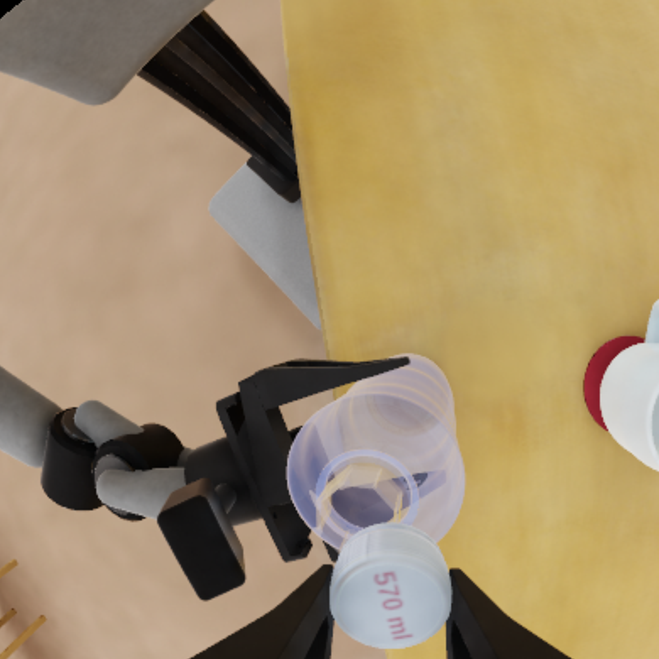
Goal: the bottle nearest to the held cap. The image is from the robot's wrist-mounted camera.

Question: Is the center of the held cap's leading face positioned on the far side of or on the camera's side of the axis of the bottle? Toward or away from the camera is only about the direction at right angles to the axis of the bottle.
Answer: Far side
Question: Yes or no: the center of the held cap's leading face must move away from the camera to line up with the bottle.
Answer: No
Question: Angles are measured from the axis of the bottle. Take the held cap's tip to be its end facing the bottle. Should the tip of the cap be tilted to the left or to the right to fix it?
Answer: The tip should be tilted to the right.
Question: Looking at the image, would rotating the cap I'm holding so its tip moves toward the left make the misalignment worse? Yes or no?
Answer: Yes
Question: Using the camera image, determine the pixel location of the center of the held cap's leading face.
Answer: (391, 569)
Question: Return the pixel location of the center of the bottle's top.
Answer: (356, 521)
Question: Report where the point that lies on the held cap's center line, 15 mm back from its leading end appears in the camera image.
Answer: (390, 599)
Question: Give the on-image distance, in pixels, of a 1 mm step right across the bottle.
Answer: 3.2
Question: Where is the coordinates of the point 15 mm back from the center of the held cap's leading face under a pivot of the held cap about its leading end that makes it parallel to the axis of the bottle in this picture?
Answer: (384, 599)
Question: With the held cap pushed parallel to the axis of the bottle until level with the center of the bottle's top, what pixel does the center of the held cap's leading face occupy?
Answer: (394, 551)
